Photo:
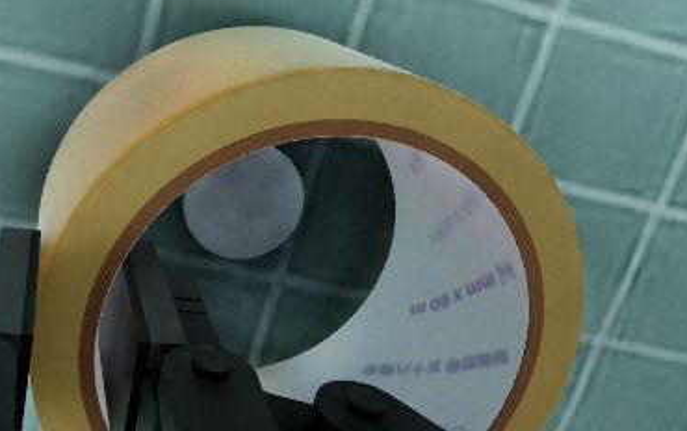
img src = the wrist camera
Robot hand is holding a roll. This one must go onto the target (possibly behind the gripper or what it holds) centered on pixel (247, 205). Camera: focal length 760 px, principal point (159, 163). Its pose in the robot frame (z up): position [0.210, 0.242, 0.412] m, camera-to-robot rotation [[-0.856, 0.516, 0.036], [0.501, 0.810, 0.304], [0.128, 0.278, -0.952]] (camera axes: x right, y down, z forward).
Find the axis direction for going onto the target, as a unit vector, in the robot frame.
[0.00, 0.00, -1.00]
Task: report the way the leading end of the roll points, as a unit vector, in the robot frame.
[-0.01, 0.00, -1.00]
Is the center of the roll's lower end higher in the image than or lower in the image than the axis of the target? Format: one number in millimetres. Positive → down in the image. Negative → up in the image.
6
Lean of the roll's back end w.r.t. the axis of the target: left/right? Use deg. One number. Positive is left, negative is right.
0.3
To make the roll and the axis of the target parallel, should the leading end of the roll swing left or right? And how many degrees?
left, 0.3°
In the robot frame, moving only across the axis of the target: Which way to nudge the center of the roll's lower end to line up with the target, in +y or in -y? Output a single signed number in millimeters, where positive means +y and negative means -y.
-5
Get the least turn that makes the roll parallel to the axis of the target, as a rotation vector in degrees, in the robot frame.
[0, 0, 0]
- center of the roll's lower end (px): (243, 230)
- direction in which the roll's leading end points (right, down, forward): [-0.12, -0.29, 0.95]
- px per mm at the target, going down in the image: 4.1
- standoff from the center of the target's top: 0 mm
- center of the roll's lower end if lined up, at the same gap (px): (247, 205)
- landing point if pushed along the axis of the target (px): (243, 229)
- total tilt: 0.5°
